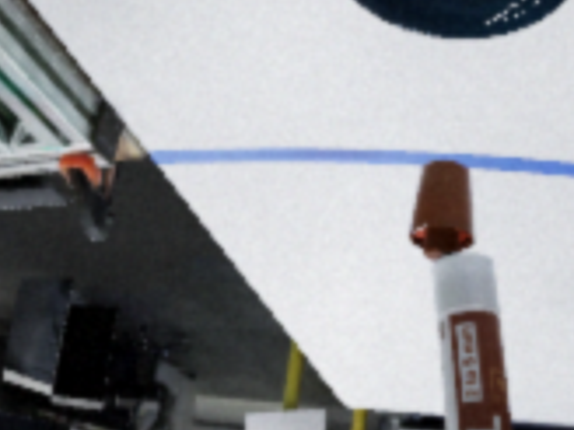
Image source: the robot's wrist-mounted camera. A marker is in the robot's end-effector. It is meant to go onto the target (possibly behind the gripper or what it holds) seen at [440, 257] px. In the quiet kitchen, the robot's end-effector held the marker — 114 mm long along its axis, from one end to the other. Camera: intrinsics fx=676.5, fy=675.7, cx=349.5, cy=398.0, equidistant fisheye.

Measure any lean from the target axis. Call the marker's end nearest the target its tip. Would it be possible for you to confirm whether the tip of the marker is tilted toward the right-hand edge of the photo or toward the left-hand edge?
It is tilted toward the left-hand edge.
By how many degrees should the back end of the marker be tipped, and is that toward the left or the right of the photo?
9°, toward the left.
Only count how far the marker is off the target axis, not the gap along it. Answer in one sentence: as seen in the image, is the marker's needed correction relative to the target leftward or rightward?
Its needed correction is leftward.
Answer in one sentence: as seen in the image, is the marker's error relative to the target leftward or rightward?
Its error is rightward.
